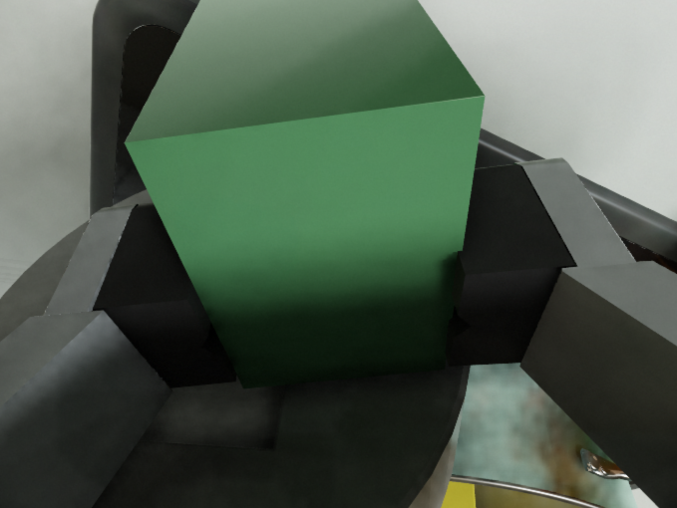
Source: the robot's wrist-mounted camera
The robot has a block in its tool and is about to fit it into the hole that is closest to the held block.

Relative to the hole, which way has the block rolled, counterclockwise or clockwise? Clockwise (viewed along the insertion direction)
Counterclockwise

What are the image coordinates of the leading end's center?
[333, 272]

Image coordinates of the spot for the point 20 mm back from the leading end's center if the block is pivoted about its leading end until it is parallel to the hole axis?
[314, 169]

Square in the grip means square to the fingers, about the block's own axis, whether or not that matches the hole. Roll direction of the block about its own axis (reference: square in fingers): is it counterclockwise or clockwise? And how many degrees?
Counterclockwise, 2°

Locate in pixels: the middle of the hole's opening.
[204, 305]

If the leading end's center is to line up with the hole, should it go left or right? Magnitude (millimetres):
Left, 21 mm

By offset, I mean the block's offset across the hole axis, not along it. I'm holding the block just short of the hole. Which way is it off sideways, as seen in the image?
Right.

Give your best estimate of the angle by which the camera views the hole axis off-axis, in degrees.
44°

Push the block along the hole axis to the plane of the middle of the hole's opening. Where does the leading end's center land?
[334, 277]

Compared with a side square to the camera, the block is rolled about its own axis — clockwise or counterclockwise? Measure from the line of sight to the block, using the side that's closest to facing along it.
Clockwise

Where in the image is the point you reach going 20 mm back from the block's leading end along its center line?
[318, 168]

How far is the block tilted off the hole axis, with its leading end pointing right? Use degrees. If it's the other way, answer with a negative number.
-2

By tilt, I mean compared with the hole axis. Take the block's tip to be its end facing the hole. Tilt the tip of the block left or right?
Right

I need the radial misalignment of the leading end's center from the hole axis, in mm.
22 mm
